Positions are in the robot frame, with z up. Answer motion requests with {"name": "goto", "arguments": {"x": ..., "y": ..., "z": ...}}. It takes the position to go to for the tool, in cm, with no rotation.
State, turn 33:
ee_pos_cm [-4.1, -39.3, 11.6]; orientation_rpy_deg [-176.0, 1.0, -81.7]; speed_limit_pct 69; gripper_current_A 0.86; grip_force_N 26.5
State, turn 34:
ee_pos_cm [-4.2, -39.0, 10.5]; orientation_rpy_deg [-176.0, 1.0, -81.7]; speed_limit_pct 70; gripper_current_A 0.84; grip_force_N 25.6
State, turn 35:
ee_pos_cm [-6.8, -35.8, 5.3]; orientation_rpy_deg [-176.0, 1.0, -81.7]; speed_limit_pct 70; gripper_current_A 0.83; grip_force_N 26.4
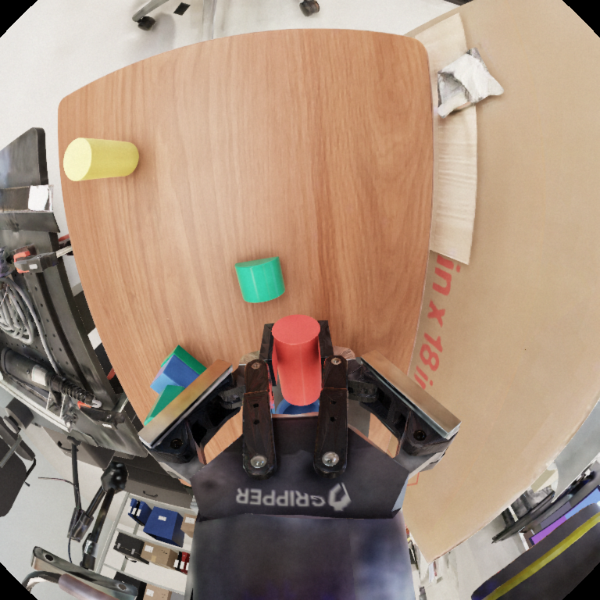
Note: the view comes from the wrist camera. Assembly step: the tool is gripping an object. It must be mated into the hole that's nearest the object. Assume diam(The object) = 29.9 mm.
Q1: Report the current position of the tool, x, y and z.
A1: [-6.8, -35.8, 5.3]
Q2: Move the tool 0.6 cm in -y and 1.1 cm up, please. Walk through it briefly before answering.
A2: Now at [-6.8, -35.8, 5.3]
Move by [0.0, -0.6, 1.1]
x: -6.8 + 0.0 = -6.8
y: -35.8 - 0.6 = -36.4
z: 5.3 + 1.1 = 6.4
=> {"name": "goto", "arguments": {"x": -6.8, "y": -36.4, "z": 6.4}}
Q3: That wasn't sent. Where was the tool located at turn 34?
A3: [-4.2, -39.0, 10.5]
